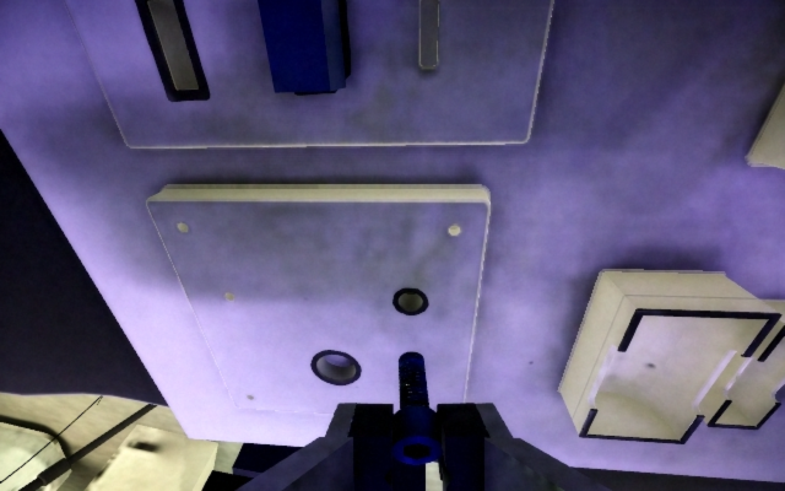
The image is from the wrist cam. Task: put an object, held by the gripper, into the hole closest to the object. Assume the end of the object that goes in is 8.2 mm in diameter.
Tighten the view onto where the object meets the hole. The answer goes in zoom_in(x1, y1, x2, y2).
zoom_in(320, 230, 530, 440)
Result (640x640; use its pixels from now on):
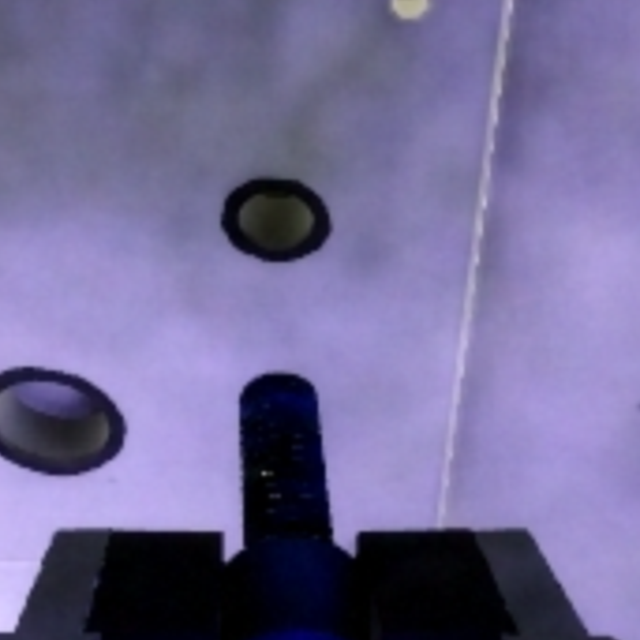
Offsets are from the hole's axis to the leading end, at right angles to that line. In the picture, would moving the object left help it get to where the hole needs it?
Yes
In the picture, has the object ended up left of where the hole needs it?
No
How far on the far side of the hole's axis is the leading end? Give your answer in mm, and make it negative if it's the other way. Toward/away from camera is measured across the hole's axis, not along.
+8.5
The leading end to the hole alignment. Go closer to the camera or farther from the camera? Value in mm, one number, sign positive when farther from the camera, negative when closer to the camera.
-8.5
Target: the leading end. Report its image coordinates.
(277, 395)
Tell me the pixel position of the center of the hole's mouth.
(275, 221)
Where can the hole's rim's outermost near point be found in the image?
(276, 191)
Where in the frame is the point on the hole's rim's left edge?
(238, 219)
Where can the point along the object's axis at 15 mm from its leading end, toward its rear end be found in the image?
(285, 526)
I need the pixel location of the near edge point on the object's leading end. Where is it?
(279, 367)
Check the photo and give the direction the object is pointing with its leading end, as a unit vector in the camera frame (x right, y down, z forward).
[0.00, -0.49, 0.87]
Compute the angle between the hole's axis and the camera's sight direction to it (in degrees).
40
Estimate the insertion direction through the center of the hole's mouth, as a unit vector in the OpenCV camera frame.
[0.08, -0.49, 0.87]
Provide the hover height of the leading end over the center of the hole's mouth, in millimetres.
18.1
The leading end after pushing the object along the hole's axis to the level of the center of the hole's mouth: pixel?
(282, 276)
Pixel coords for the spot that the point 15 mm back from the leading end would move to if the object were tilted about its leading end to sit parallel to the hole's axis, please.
(272, 526)
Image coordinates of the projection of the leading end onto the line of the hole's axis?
(269, 336)
